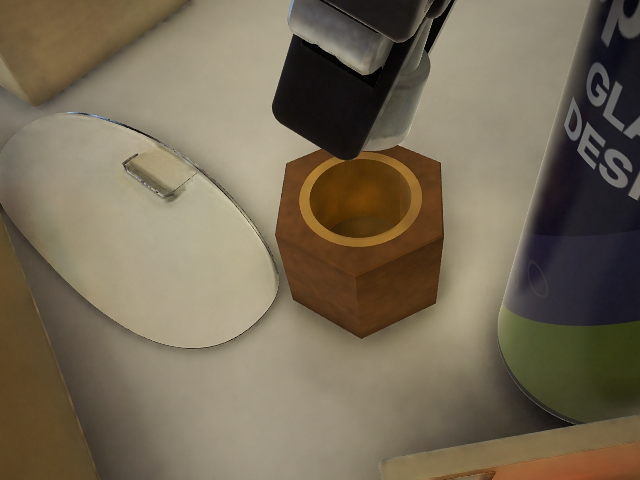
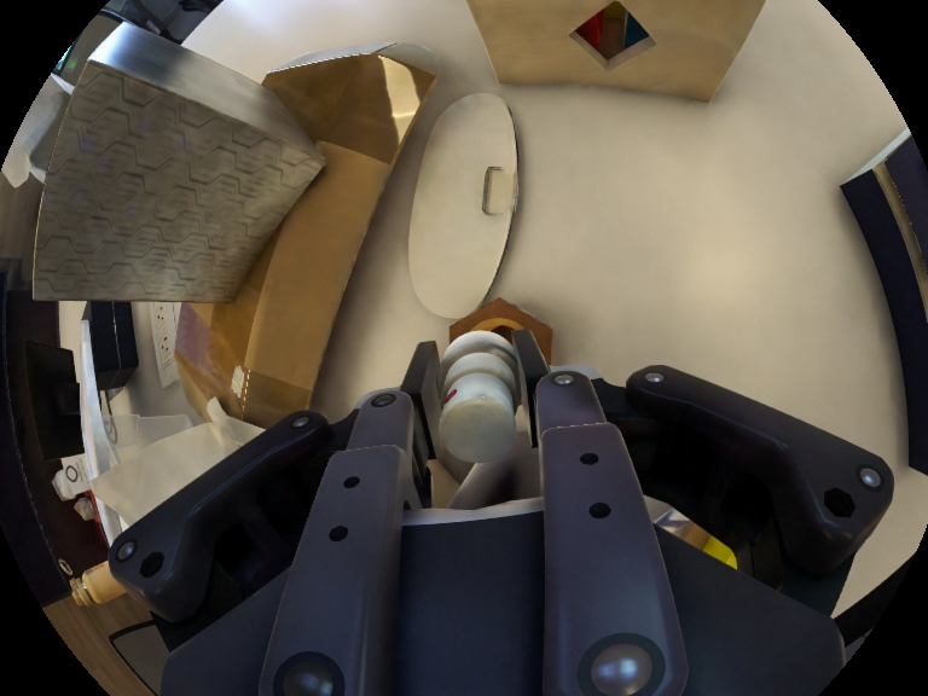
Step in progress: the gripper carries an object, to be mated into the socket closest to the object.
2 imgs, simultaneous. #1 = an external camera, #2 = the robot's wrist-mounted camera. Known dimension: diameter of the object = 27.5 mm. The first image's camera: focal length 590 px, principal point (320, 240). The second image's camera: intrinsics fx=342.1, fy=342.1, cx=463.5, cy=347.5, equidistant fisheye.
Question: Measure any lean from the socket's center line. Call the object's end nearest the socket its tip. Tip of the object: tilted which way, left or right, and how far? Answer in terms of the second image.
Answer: 14° to the left

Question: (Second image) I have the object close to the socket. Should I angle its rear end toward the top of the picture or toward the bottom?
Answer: Top

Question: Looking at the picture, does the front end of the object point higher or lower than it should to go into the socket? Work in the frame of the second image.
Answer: higher

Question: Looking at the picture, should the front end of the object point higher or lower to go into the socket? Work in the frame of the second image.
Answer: lower
